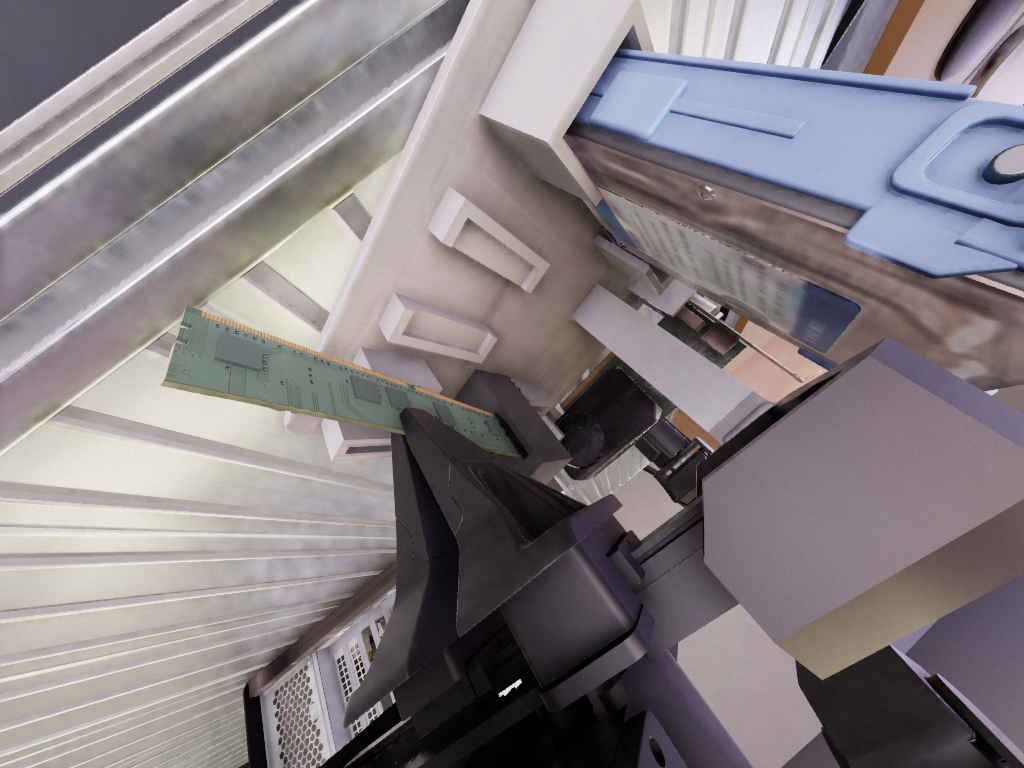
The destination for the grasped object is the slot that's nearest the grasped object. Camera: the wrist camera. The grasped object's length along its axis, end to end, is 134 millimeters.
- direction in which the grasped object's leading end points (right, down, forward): [0.57, 0.29, 0.77]

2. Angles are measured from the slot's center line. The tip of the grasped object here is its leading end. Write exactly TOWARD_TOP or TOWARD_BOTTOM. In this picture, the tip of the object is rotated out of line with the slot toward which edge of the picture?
TOWARD_BOTTOM

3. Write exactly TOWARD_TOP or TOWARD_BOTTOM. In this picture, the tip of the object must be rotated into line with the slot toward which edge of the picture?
TOWARD_TOP
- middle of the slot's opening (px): (509, 434)
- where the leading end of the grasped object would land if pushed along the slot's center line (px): (509, 434)
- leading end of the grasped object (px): (506, 434)

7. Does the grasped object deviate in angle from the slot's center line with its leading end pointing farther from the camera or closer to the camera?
farther

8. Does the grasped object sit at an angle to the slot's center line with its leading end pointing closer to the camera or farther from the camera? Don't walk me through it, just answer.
farther
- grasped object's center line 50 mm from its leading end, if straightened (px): (435, 436)
